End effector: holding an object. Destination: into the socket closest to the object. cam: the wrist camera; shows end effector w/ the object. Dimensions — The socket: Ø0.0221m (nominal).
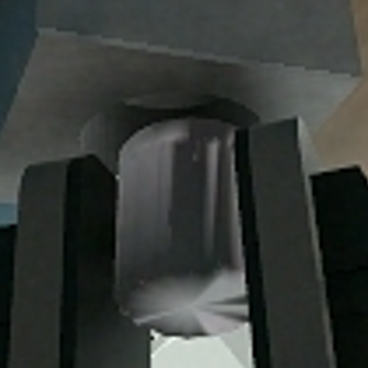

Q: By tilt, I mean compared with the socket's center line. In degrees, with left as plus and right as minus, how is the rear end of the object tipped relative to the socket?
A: +3°
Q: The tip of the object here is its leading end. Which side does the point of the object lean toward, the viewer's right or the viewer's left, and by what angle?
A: The viewer's right, 3°
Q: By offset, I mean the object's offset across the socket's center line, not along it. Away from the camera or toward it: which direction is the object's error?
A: Toward the camera.
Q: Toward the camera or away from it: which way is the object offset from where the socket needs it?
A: Toward
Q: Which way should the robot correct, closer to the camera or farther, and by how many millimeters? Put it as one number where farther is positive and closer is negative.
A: +3.3 mm
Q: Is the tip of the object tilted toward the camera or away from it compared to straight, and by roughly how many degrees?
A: Away from the camera, 10°
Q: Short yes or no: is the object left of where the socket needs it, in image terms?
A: No
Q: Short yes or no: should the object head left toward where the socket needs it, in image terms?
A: Yes
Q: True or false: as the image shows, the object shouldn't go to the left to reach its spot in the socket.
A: False
